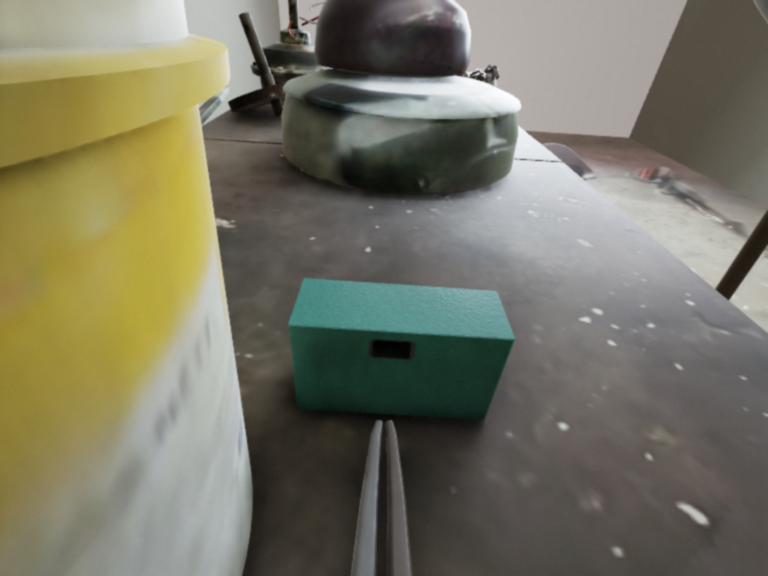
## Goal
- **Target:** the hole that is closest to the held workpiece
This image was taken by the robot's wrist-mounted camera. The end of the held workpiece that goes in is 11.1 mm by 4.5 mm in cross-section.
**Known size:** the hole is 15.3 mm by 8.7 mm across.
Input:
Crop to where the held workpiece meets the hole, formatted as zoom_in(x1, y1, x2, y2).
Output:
zoom_in(280, 250, 570, 540)
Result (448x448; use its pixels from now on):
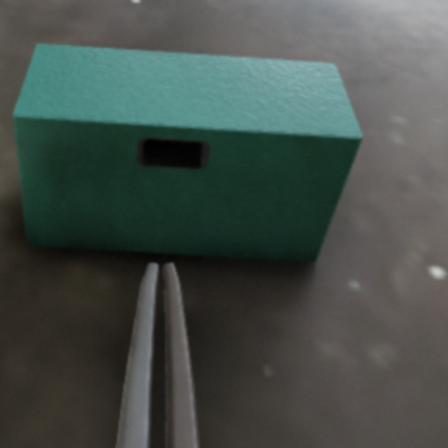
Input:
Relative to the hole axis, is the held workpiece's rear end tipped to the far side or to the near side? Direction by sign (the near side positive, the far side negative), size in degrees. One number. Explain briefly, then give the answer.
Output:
Leading end at (160,265)
30 mm back along its center line: (159,419)
If it were straight, that would be at (157,417)
The difference has a component of 1.4 px to the far side
At about 2.58 px/mm, that's 1.4 / 2.58 = 0.5 mm
Its rear end leans asin(0.5 / 30) = 1° that way, so its leading end points to the near side
=> -1
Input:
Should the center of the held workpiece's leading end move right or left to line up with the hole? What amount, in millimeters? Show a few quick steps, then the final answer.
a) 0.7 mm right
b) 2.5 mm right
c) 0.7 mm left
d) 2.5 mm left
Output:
Leading end at (160,265), hole at (173,154)
Gap along the axis ≈ 25.2 mm
Pushed straight in, it lands at (162,176)
Its miss has a component of 10.0 px left
Scale that way ≈ 4.08 px/mm
Offset = 10.0 / 4.08 = 2.5 mm
=> b
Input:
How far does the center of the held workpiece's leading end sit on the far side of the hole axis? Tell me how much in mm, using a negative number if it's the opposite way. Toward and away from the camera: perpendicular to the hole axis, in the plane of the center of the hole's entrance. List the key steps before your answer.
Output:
Leading end at (160,265), hole at (173,154)
Gap along the axis ≈ 25.2 mm
Pushed straight in, it lands at (162,176)
Its miss has a component of 23.1 px to the far side
Scale that way ≈ 2.86 px/mm
Offset = 23.1 / 2.86 = 8.1 mm
=> +8.1
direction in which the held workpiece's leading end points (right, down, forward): [0.01, -0.60, 0.80]
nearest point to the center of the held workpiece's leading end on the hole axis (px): (172,242)
